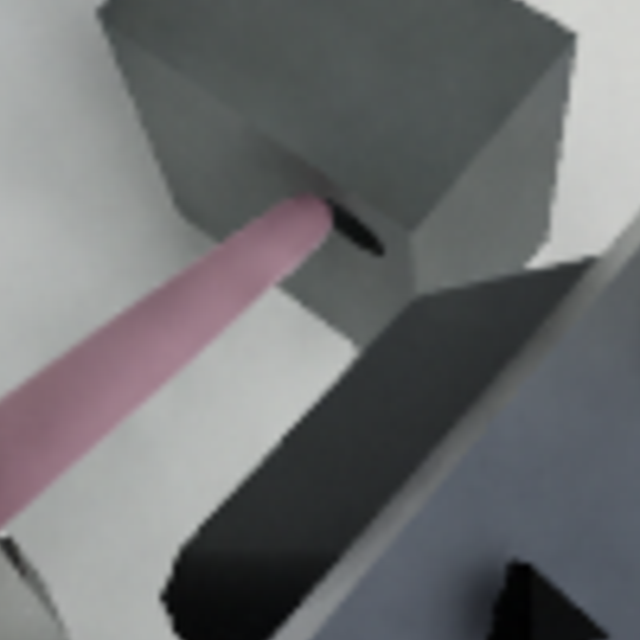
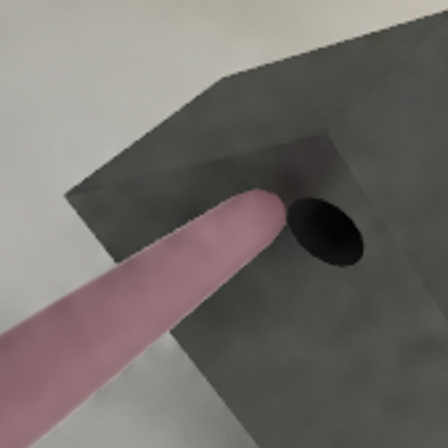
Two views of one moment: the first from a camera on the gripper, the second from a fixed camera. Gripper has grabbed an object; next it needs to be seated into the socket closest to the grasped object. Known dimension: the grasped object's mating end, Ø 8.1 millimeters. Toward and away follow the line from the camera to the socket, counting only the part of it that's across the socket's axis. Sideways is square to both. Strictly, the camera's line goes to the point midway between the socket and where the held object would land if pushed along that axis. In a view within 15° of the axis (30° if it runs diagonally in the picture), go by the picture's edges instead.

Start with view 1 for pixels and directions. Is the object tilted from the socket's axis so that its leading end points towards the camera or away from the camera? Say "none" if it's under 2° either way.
none

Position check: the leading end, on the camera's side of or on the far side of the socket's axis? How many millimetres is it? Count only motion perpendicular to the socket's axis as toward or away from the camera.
4.2 mm to the camera's side

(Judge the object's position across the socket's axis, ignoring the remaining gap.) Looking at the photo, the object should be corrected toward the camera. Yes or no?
No

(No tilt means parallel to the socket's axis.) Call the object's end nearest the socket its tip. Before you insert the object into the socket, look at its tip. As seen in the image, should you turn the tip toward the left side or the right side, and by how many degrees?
The left side, 11 degrees

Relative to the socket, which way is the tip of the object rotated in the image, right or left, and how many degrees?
Right, 11 degrees

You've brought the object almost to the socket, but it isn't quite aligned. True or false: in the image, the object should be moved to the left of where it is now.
False
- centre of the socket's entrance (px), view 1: [350, 226]
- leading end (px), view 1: [322, 205]
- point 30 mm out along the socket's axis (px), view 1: [163, 448]
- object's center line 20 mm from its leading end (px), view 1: [170, 326]
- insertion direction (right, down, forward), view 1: [0.66, -0.73, 0.19]
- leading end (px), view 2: [276, 202]
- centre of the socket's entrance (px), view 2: [325, 232]
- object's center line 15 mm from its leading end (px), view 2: [143, 297]
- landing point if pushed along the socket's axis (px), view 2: [283, 195]
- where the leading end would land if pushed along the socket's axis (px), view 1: [330, 196]

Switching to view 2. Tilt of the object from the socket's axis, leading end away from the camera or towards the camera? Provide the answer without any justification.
towards

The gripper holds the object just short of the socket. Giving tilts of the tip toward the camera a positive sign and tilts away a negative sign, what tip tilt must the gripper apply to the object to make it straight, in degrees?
-8°
